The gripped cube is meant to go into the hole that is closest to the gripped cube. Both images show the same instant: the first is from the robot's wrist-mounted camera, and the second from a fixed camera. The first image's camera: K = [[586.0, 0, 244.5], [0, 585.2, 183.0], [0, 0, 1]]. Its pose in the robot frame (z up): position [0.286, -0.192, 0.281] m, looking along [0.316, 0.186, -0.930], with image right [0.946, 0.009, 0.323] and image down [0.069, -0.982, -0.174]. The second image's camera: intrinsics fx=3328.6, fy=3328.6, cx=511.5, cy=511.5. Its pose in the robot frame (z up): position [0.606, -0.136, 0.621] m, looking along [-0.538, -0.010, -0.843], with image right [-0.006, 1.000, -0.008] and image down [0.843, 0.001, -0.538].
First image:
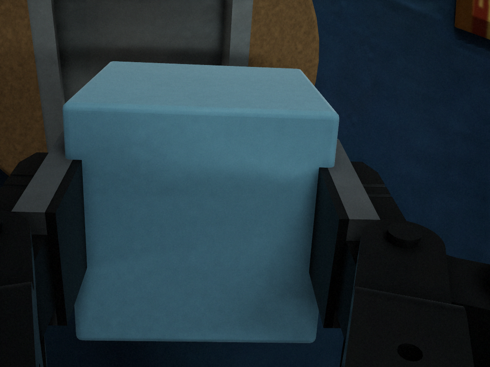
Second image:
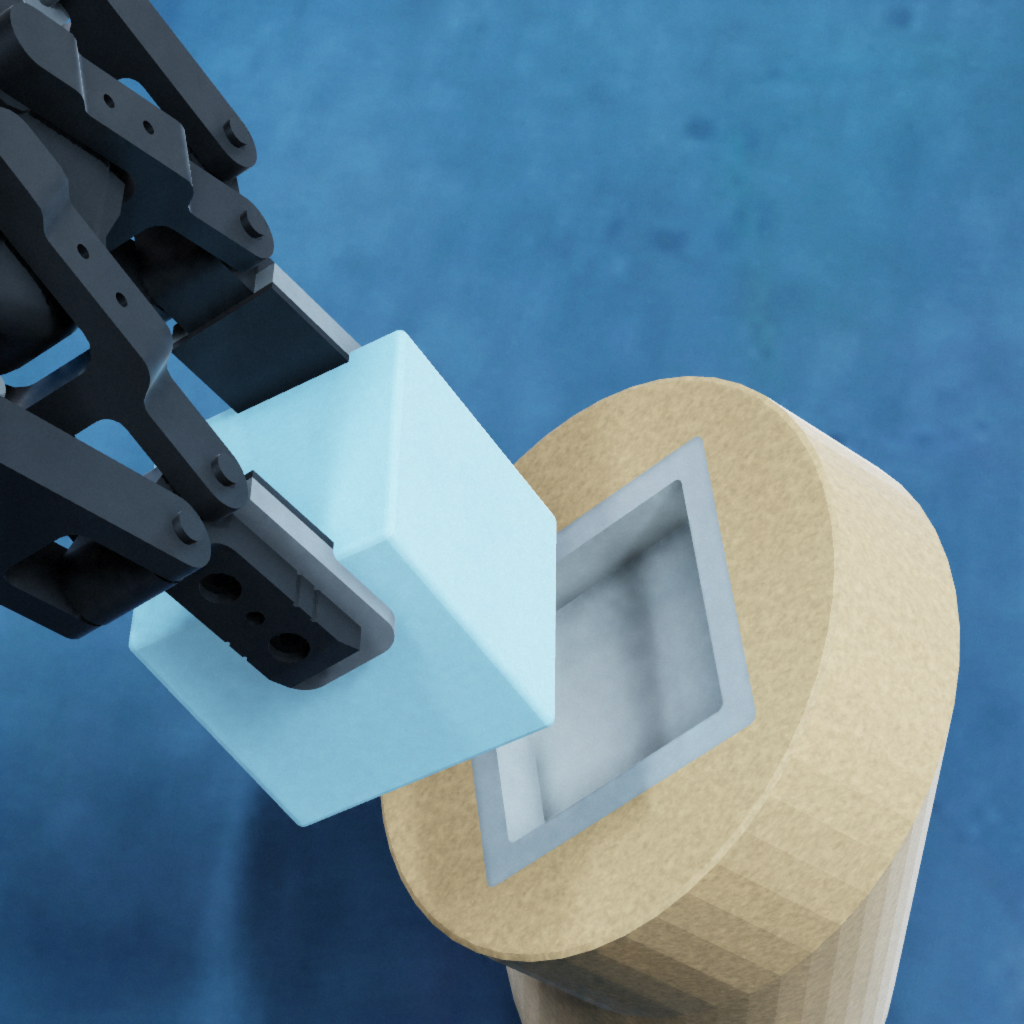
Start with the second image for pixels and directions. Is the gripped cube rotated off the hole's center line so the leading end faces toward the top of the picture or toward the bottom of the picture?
down
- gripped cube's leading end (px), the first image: [204, 156]
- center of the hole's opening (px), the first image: [146, 76]
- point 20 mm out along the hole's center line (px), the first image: [153, 105]
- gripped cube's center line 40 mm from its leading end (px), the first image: [201, 214]
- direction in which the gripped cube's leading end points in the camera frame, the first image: [-0.05, -0.35, 0.94]
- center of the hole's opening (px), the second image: [595, 659]
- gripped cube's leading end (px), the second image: [431, 672]
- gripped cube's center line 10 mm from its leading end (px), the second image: [399, 636]
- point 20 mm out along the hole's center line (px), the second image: [516, 617]
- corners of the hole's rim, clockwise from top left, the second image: [478, 616], [680, 476], [724, 707], [509, 845]
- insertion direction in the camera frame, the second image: [0.69, 0.39, 0.60]
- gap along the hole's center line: 33.2 mm
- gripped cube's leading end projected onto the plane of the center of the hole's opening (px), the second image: [565, 740]
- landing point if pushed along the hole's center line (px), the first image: [186, 102]
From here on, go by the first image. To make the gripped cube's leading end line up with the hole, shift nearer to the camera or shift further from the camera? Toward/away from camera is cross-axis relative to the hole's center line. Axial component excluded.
nearer
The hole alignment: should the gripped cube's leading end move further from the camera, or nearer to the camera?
nearer
